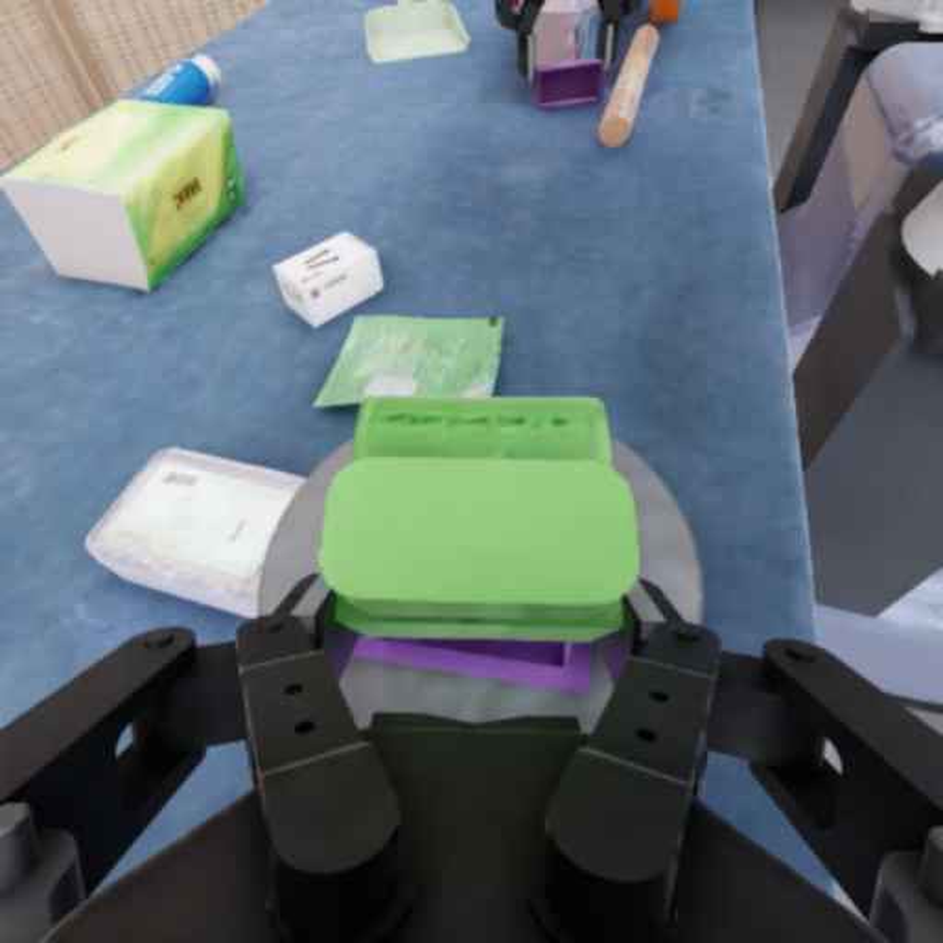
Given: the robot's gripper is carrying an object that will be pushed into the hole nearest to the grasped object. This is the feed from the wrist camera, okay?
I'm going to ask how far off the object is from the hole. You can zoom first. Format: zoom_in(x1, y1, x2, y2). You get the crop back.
zoom_in(220, 370, 770, 920)
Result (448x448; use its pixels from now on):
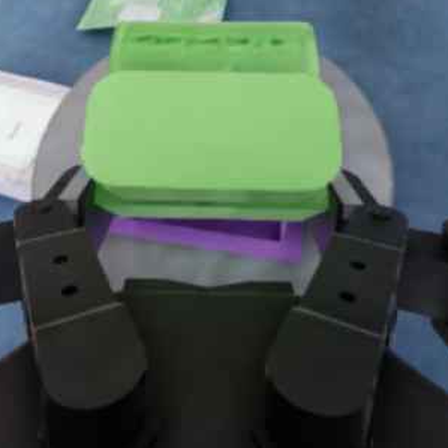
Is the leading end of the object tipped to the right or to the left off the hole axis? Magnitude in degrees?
left, 1°
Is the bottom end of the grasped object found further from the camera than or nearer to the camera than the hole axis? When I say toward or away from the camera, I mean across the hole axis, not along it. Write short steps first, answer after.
Leading end at (212,130), hole at (208,149)
Gap along the axis ≈ 21.7 mm
Pushed straight in, it lands at (215,157)
Its miss has a component of 8.6 px nearer to the camera
Scale that way ≈ 2.16 px/mm
Offset = 8.6 / 2.16 = 4.0 mm
=> nearer
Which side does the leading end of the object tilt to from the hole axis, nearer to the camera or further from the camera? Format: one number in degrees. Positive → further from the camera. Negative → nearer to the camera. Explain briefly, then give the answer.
Leading end at (212,130)
50 mm back along its center line: (212,78)
If it were straight, that would be at (203,39)
The difference has a component of 36.1 px nearer to the camera
At about 2.76 px/mm, that's 36.1 / 2.76 = 13.1 mm
Its tail end leans asin(13.1 / 50) = 15° that way, so its leading end points further from the camera
=> 15
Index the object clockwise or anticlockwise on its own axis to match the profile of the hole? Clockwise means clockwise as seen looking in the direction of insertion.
clockwise
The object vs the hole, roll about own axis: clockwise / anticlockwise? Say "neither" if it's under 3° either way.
anticlockwise
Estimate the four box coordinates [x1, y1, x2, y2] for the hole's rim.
[108, 78, 294, 242]
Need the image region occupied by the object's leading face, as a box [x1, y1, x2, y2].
[119, 52, 303, 221]
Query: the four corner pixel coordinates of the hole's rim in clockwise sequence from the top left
(150,78), (294,92), (284,242), (108,215)
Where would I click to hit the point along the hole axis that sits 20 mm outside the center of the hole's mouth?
(205,124)
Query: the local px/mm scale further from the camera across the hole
2.1
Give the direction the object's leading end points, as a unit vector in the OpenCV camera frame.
[0.02, 0.38, 0.93]
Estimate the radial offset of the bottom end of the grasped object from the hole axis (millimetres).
4.6 mm
